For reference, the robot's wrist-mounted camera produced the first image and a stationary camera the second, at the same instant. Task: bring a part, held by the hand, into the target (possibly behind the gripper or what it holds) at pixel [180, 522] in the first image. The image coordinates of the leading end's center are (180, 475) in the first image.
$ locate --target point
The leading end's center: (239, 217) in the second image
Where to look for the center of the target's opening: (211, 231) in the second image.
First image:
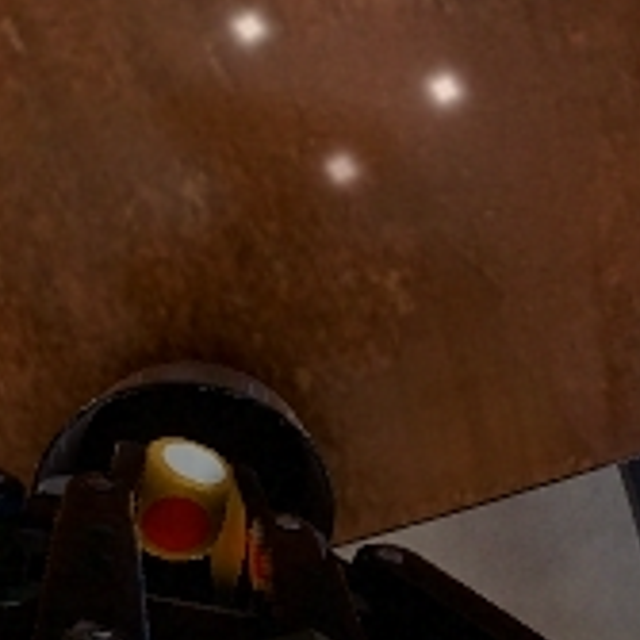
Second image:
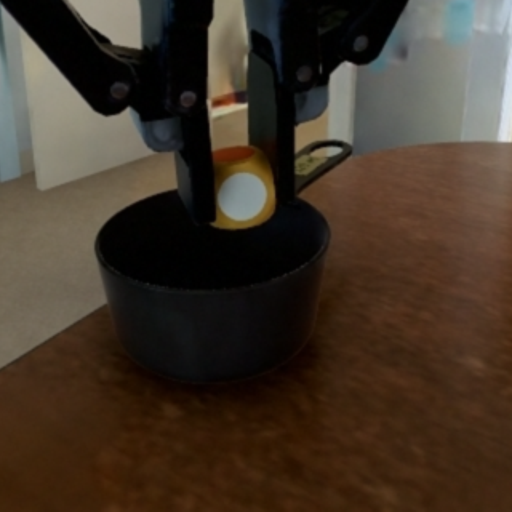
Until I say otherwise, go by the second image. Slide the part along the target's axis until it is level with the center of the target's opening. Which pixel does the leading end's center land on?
(240, 256)
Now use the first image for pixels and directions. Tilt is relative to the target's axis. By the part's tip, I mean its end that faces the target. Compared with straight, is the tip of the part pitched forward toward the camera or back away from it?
The tip is pitched forward toward the camera.
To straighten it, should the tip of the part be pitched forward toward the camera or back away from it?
The tip should be pitched back away from the camera.
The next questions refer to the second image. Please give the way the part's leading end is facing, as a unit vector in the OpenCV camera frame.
[0.14, 0.96, 0.24]
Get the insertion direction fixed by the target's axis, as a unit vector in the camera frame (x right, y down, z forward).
[0.03, 0.95, 0.30]
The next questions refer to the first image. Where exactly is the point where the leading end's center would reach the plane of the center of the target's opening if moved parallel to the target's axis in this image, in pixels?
(185, 452)
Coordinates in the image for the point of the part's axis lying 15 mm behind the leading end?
(177, 508)
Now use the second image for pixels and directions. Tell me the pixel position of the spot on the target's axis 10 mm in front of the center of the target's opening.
(210, 205)
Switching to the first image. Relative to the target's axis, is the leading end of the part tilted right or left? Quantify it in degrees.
5° left
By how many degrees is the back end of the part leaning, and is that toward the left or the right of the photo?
5°, toward the right.
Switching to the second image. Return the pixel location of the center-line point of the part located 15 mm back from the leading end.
(233, 173)
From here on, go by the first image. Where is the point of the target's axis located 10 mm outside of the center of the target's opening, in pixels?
(176, 540)
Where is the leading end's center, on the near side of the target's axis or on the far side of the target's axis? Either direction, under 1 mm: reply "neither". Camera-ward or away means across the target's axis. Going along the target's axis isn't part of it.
Near side
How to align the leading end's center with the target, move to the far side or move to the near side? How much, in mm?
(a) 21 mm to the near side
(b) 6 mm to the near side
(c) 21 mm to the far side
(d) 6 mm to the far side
c
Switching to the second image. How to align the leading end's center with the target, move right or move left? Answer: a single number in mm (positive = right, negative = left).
-10
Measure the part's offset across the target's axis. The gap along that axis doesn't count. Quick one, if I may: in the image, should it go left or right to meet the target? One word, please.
left
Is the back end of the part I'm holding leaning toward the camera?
No.
